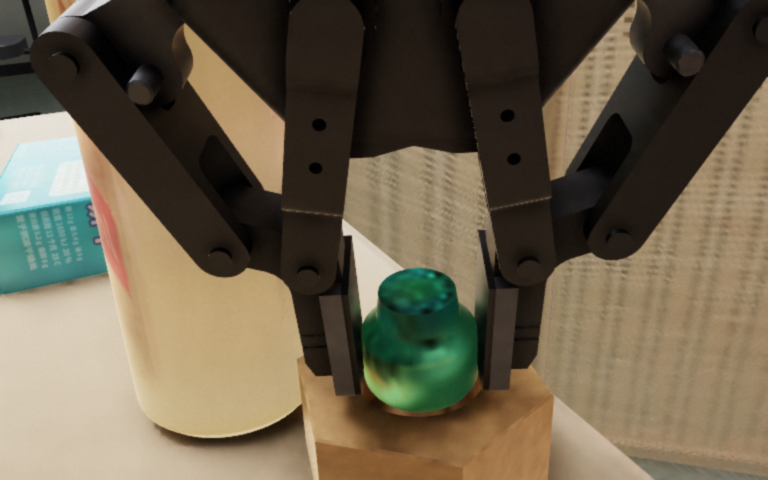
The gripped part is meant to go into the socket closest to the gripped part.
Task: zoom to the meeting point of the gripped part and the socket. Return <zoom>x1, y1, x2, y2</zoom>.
<zoom>290, 200, 570, 480</zoom>
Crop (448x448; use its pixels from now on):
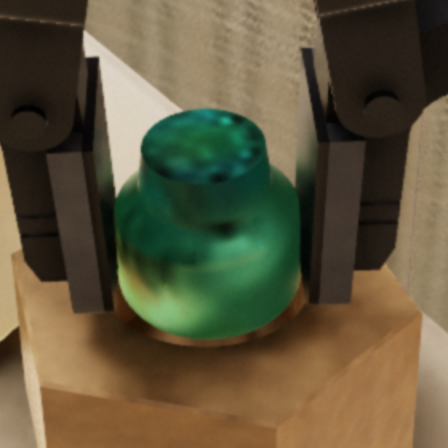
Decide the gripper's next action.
Swing the gripped part's rear end 8.1° away from the viewer, pivoting on its leading end. Shift the gripped part 0.0018 m away from the viewer. Then slide it straight in.
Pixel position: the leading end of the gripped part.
(209, 274)
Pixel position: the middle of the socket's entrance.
(205, 279)
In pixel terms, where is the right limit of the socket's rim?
(309, 278)
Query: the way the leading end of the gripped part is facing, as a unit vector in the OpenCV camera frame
[0.07, 0.84, 0.54]
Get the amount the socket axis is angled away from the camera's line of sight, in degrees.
54.1
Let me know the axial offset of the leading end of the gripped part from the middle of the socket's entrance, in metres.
0.0024
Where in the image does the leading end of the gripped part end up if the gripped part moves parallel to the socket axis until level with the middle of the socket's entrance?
(209, 285)
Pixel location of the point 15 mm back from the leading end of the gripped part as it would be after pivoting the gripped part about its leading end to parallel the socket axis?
(208, 200)
